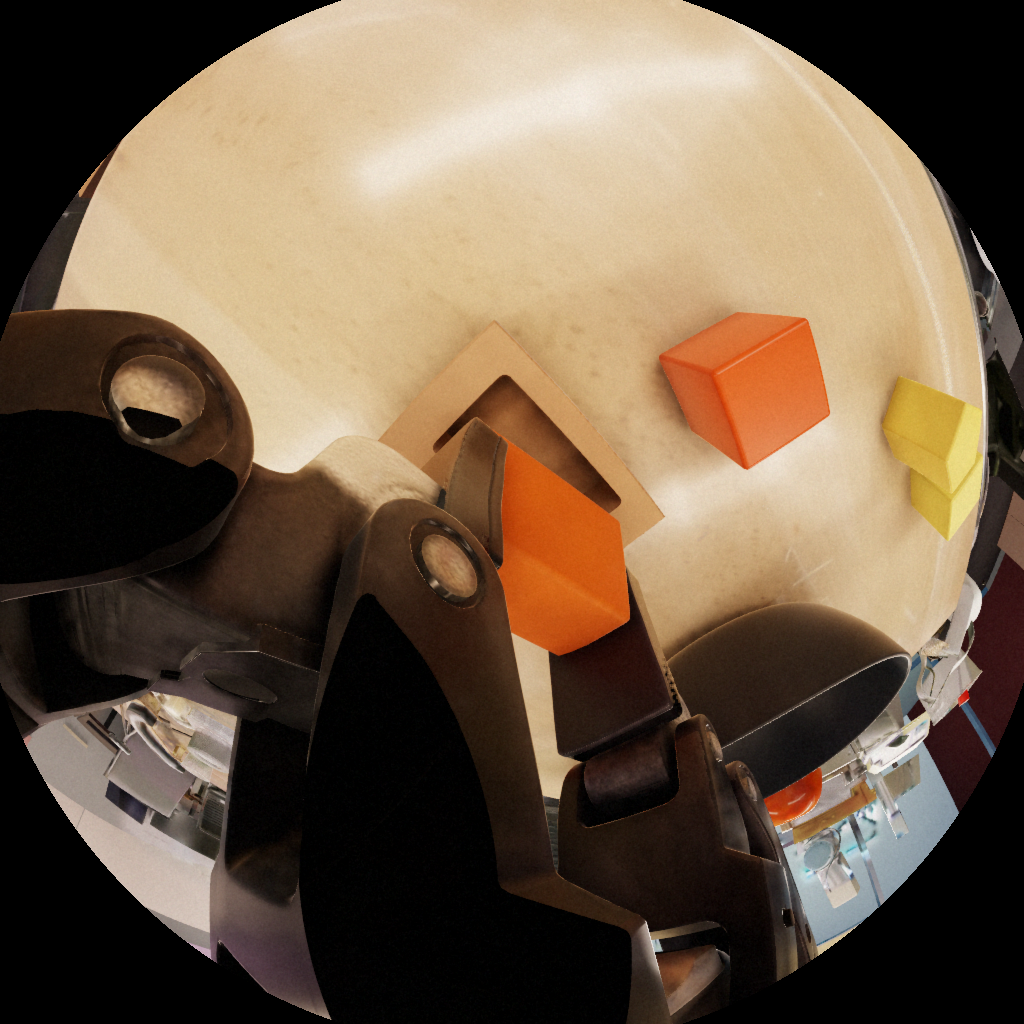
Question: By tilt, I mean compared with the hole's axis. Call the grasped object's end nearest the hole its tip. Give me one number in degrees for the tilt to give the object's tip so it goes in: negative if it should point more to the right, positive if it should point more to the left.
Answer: +9°

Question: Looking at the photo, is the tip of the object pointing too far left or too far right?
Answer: It's pointing too far right.

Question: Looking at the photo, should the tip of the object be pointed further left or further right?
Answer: It should be pointed further left.

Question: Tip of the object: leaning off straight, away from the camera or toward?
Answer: Toward

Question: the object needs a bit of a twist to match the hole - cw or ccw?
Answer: cw

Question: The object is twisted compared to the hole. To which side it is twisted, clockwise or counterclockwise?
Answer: Counterclockwise

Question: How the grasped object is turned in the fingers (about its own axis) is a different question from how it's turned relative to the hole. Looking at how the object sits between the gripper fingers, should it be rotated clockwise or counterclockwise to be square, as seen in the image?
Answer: Clockwise

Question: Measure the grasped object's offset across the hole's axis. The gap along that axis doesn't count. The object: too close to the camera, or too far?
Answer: Too far

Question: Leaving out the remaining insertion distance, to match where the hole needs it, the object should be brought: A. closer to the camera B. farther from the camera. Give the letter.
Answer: A

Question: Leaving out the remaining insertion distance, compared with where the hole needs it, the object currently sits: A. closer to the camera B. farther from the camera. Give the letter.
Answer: B
